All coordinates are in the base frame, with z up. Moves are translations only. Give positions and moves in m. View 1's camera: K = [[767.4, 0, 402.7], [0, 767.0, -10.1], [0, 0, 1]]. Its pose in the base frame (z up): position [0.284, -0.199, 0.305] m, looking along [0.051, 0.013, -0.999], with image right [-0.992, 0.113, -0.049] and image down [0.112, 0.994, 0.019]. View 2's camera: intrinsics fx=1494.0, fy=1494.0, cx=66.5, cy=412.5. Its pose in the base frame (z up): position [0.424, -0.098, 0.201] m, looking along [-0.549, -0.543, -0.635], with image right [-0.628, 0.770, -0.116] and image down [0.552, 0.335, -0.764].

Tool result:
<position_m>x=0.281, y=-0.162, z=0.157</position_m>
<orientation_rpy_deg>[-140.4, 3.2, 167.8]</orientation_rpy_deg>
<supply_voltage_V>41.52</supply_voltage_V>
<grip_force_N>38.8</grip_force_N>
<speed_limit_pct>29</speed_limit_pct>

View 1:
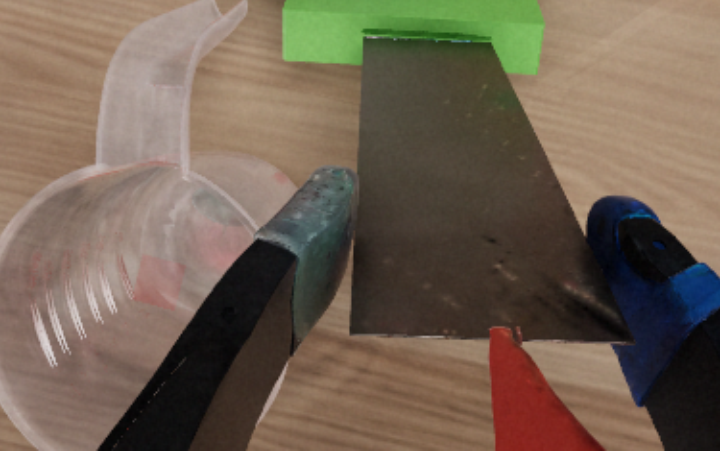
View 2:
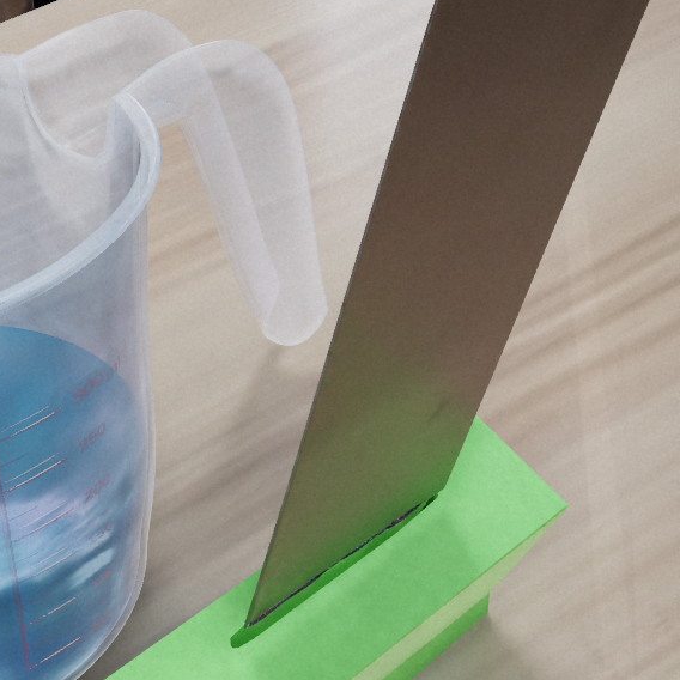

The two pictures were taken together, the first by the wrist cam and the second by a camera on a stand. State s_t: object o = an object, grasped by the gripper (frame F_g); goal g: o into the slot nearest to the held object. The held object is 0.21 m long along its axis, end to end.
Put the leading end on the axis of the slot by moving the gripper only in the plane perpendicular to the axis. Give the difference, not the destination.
x=0.000, y=0.000, z=0.000
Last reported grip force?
38.8 N
